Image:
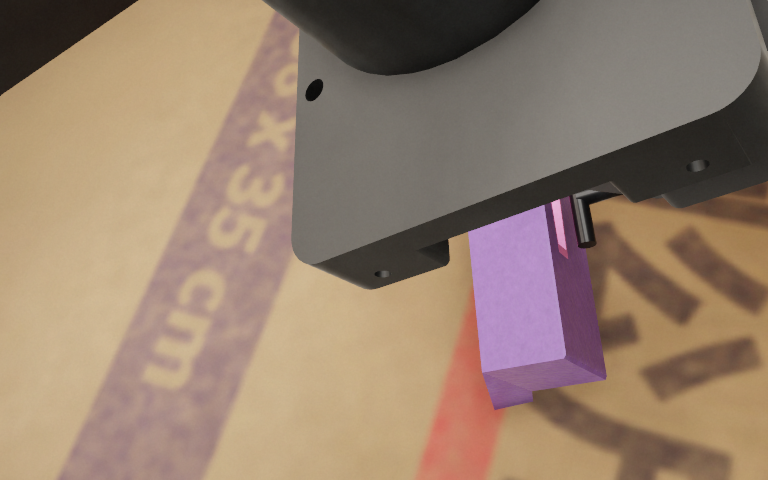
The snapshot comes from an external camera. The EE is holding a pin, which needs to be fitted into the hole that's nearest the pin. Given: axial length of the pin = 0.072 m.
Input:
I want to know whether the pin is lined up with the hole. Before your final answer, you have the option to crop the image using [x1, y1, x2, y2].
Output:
[460, 110, 670, 320]
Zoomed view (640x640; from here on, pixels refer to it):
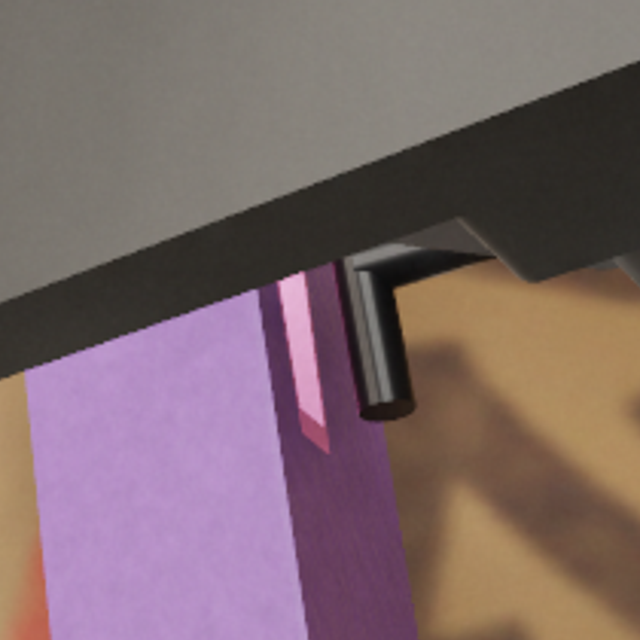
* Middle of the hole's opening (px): [288, 261]
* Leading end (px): [332, 269]
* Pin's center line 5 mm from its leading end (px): [389, 253]
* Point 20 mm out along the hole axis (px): [519, 195]
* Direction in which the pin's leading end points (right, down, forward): [-0.86, 0.25, 0.45]
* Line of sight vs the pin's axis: 78°
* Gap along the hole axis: 3.2 mm
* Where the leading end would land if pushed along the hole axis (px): [297, 279]
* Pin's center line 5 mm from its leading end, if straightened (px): [389, 253]

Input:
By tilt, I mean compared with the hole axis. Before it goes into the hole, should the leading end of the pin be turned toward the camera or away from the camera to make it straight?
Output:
away

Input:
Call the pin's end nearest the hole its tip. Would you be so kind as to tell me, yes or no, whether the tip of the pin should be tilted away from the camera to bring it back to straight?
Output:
Yes

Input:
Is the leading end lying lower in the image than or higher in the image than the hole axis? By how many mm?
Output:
1.7 mm lower

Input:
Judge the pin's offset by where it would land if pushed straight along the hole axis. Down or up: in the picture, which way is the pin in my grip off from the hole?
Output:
down
